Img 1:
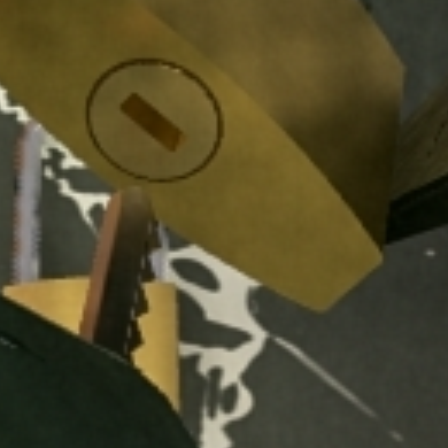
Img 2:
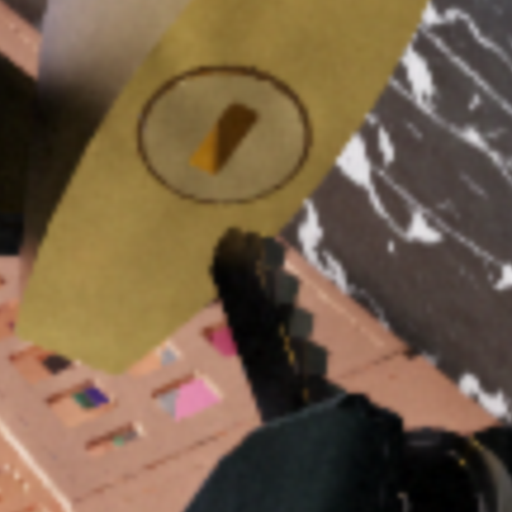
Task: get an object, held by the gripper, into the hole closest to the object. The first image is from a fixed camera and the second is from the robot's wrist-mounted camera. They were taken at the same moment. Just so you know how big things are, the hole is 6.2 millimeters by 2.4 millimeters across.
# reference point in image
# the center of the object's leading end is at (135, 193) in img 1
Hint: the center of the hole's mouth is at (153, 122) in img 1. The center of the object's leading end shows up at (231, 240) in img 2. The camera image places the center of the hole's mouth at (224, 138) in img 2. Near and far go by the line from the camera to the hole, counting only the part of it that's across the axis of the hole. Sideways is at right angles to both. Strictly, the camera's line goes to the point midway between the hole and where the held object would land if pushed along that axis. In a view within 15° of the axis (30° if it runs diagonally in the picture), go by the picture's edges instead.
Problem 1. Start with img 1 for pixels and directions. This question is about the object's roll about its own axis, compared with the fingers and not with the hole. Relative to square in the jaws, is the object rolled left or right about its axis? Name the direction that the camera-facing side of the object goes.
right
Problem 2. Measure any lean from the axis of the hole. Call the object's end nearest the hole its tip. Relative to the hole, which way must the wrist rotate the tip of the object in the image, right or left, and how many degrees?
Right, 5.3 degrees
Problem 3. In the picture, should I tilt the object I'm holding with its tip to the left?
No
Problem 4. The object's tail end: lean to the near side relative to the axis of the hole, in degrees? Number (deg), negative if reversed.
-10.9
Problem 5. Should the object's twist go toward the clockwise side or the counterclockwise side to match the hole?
counterclockwise
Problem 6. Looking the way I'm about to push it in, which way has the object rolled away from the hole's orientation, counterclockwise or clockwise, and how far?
Clockwise, 9.8°.
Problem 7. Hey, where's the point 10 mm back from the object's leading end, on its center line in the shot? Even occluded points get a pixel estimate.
(117, 281)
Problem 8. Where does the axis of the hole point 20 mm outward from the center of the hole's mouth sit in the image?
(110, 245)
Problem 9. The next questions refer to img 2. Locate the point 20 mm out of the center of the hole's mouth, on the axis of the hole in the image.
(229, 337)
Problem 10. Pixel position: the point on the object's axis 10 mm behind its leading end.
(267, 335)
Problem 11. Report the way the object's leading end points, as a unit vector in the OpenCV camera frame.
[-0.22, -0.56, 0.80]
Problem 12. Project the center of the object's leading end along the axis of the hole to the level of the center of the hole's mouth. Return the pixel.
(228, 133)
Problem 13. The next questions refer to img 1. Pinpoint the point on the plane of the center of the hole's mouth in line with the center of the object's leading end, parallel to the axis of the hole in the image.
(158, 127)
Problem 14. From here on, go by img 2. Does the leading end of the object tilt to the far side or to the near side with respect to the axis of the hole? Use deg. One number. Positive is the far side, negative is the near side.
3.8
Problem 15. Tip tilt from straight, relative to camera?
3.8° away from the camera.
